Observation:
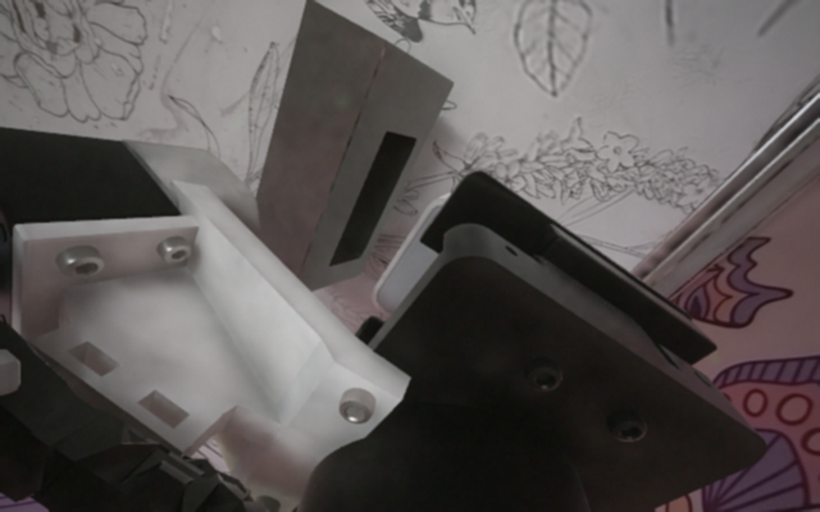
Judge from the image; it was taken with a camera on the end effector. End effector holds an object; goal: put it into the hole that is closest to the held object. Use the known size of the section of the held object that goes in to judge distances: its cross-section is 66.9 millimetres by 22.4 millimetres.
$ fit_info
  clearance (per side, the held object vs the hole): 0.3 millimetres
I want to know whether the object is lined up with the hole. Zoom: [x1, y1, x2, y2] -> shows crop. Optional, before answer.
[230, 80, 520, 370]
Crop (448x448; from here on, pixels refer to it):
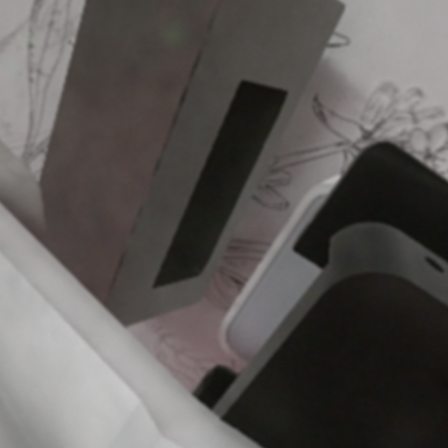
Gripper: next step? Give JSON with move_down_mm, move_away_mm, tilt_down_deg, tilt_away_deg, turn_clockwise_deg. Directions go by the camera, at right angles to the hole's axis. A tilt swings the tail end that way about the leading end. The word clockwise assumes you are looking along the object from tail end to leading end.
{"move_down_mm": -3.8, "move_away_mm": -18.5, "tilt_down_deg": 2, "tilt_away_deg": -13, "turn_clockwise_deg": -1}
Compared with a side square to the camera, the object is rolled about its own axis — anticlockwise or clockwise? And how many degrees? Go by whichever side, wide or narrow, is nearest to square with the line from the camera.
anticlockwise, 26 degrees
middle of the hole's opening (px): (218, 194)
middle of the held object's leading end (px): (272, 254)
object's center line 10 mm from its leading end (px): (297, 274)
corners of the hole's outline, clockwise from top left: (241, 79), (290, 91), (201, 275), (151, 289)
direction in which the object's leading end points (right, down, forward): [-0.78, -0.61, 0.12]
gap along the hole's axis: 18 mm
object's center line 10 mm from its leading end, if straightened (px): (295, 274)
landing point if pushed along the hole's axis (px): (233, 222)
